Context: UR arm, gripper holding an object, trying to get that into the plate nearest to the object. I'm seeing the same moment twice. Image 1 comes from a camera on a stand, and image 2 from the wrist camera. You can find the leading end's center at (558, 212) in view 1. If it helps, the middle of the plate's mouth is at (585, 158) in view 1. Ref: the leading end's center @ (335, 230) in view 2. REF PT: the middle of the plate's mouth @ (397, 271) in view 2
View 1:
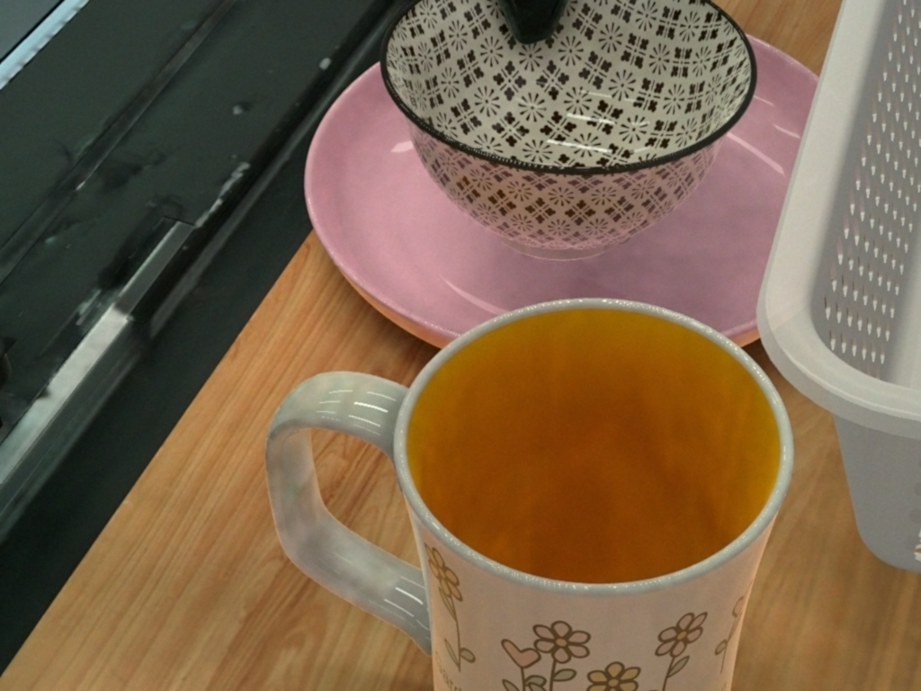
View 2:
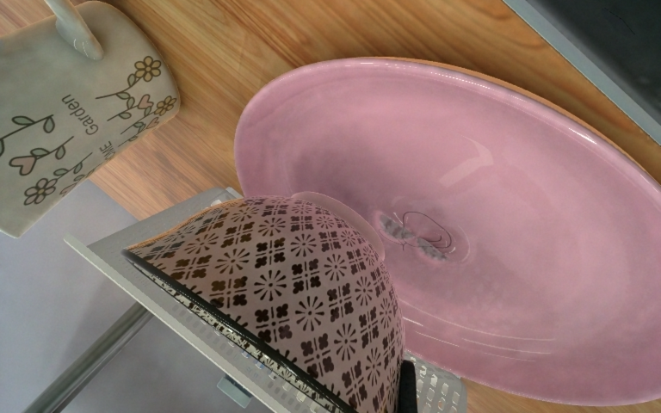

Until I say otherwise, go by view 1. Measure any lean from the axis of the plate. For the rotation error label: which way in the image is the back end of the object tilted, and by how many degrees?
Right, 3°
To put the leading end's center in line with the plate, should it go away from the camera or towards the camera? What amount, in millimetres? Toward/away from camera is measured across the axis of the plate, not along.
33.7 mm away
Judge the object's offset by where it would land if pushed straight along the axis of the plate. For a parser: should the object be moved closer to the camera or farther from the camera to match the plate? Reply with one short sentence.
It should be moved farther from the camera.
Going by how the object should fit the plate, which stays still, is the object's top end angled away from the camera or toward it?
The top end is angled 2 degrees away from the camera.
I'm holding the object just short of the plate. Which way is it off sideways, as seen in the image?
Left.
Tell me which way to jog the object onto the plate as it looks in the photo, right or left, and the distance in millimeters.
Right, 9.2 millimeters
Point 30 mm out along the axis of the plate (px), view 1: (587, 88)
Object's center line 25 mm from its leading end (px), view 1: (562, 151)
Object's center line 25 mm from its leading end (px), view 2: (305, 273)
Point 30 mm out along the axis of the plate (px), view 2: (366, 325)
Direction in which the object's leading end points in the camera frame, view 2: [0.52, -0.71, 0.47]
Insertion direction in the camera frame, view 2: [0.54, -0.67, 0.51]
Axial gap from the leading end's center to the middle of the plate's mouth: 3.7 mm
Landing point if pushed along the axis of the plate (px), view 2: (339, 224)
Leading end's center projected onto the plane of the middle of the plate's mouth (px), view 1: (558, 220)
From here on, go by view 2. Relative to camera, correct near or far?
Far
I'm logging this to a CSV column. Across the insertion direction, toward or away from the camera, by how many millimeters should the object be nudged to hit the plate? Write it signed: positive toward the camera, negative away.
-6.6
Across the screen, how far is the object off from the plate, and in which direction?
34.3 mm to the left
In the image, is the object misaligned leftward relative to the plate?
Yes
